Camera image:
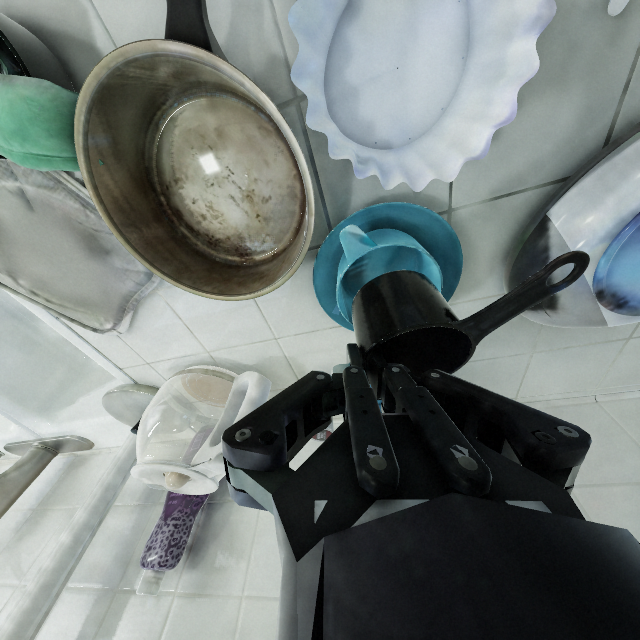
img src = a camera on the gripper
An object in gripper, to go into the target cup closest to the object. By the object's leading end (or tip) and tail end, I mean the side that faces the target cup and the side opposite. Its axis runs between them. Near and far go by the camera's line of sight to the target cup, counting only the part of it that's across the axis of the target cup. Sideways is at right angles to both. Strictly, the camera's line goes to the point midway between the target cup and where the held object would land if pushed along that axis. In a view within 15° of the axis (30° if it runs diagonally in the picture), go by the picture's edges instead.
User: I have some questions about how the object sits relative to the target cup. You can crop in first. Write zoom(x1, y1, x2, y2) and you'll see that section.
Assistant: zoom(260, 190, 480, 410)
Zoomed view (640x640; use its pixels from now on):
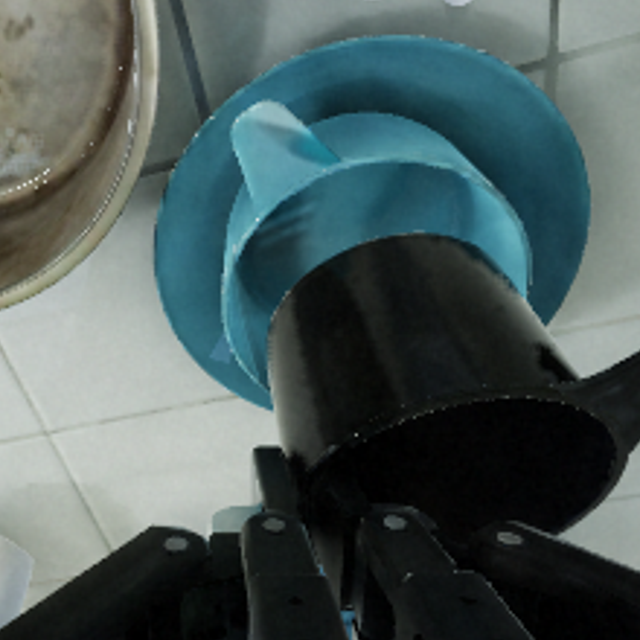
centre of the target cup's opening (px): (372, 304)
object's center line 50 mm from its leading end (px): (437, 465)
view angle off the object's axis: 46°
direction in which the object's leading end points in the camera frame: [-0.07, -0.72, 0.69]
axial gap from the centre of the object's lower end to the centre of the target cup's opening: 15 mm
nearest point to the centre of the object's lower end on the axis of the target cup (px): (381, 331)
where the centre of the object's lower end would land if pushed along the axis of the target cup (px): (372, 300)
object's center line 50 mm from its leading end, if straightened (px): (422, 446)

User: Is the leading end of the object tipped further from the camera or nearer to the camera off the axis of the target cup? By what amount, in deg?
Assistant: nearer, 10°

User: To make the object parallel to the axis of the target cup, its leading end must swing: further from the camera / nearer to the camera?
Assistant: further

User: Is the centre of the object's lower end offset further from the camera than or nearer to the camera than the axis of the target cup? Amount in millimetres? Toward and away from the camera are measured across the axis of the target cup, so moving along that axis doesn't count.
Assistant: nearer, 1 mm

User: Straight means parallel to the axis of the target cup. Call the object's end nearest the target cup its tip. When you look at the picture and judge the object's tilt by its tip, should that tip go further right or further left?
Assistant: The tip should go further right.

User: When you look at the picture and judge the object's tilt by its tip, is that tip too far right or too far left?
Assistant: The tip is too far left.
